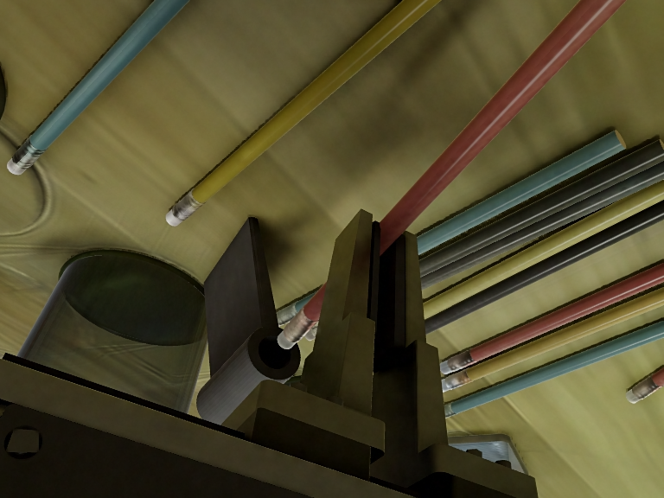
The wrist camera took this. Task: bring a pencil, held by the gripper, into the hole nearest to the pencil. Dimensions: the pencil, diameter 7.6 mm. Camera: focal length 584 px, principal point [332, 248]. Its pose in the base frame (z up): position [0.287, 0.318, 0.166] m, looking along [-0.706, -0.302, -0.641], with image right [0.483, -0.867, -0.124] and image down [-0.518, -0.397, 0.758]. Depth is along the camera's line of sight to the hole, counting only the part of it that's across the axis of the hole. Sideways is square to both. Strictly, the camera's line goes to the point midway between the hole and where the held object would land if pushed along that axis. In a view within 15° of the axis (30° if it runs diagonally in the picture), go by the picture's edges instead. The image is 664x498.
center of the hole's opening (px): [274, 352]
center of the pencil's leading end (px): [284, 342]
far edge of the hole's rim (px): [285, 342]
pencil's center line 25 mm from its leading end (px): [315, 309]
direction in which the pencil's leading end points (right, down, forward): [-0.49, 0.57, 0.66]
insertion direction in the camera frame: [-0.48, 0.52, 0.71]
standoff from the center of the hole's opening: 3 mm
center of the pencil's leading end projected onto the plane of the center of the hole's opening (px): [281, 345]
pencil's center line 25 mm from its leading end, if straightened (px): [314, 313]
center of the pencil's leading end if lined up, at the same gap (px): [277, 349]
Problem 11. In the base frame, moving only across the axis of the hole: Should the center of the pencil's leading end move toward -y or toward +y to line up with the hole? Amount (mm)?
2 mm +y
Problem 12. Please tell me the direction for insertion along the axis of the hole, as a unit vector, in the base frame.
[-1.00, 0.00, 0.00]
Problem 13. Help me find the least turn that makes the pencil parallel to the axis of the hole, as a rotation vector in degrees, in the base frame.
[0, -4, 0]
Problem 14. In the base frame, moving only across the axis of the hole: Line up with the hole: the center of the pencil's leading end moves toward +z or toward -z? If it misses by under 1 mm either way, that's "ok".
+z
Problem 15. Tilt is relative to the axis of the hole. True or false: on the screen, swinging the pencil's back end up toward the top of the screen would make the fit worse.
True
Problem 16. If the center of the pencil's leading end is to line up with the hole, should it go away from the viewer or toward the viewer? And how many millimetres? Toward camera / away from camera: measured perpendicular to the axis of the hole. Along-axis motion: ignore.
4 mm toward
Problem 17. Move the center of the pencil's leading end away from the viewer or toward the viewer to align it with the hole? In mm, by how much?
4 mm toward
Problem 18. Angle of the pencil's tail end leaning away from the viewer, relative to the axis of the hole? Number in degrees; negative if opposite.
3
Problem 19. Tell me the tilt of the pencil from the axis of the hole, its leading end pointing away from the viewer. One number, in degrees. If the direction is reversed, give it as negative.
-3
